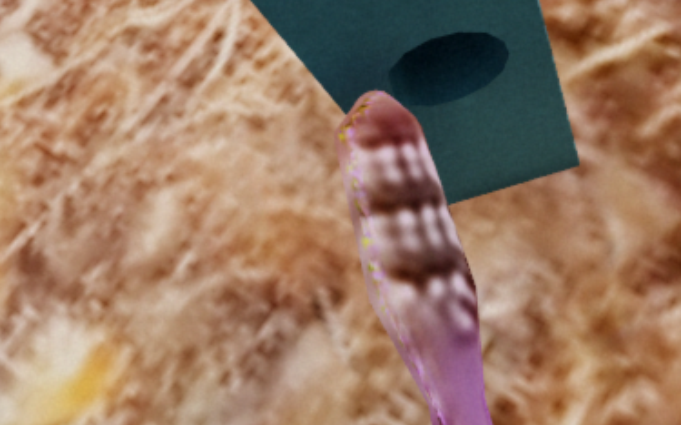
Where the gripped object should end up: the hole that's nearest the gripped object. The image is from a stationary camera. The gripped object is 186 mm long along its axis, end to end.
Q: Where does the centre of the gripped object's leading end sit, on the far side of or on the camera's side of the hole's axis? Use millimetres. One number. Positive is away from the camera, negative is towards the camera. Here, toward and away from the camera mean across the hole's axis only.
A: -5.1

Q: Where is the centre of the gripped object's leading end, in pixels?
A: (371, 104)

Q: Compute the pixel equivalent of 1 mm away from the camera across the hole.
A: 3.4

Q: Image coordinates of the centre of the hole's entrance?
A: (445, 71)

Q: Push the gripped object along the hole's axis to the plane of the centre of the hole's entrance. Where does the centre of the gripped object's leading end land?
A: (364, 73)

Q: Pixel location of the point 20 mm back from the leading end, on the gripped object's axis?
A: (405, 244)

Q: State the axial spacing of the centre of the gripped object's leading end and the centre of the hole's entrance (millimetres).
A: 4.8
